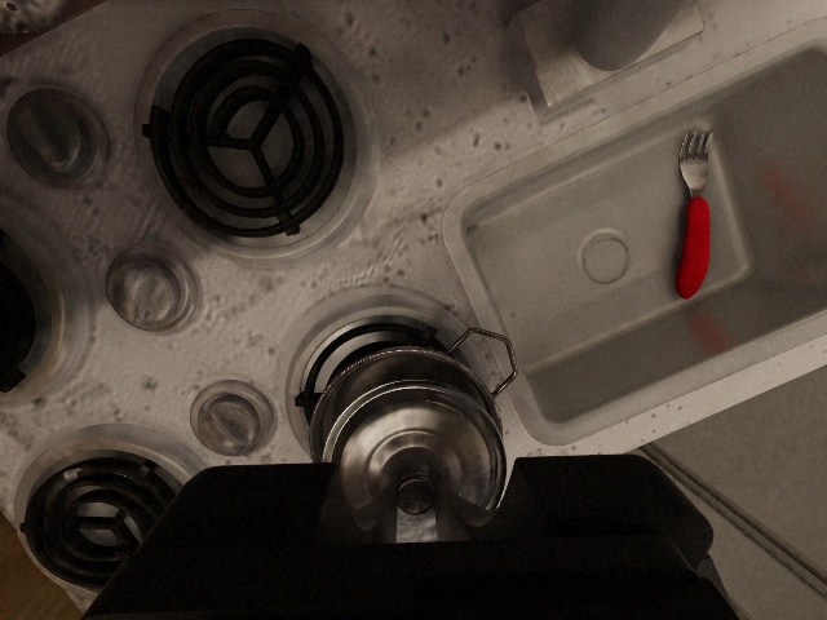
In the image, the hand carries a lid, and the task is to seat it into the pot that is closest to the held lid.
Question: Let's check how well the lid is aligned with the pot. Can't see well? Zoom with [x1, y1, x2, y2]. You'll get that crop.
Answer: [270, 290, 600, 620]
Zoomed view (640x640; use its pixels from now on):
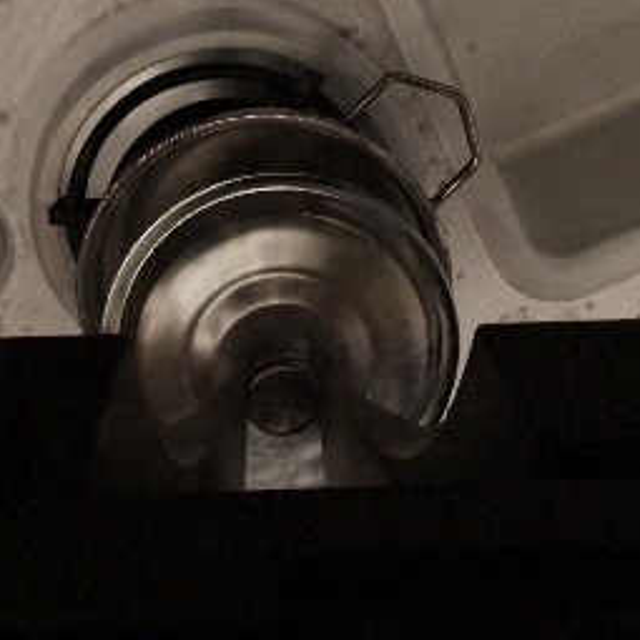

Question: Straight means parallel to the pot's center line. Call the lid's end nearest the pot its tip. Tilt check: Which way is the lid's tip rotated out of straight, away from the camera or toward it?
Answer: The tip is rotated 5° away from the camera.

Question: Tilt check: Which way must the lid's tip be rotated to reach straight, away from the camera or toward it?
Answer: The tip must be rotated 5° toward the camera.

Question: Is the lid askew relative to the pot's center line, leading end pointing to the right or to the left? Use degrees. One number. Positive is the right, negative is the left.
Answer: 0

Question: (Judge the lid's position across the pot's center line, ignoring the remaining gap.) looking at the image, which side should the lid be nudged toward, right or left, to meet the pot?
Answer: left

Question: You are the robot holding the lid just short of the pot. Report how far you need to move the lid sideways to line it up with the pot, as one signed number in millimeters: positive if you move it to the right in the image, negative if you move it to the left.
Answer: -3.8 mm

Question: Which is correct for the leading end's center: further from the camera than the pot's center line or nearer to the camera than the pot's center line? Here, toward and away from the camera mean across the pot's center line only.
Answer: Further

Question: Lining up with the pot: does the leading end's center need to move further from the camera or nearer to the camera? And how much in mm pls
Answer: 9.7 mm nearer

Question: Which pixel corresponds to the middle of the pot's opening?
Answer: (265, 294)

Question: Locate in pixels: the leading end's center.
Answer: (281, 345)

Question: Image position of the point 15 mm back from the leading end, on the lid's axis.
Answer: (282, 382)

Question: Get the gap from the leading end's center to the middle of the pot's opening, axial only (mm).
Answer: 7.4

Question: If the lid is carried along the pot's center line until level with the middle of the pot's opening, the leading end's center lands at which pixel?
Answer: (280, 327)
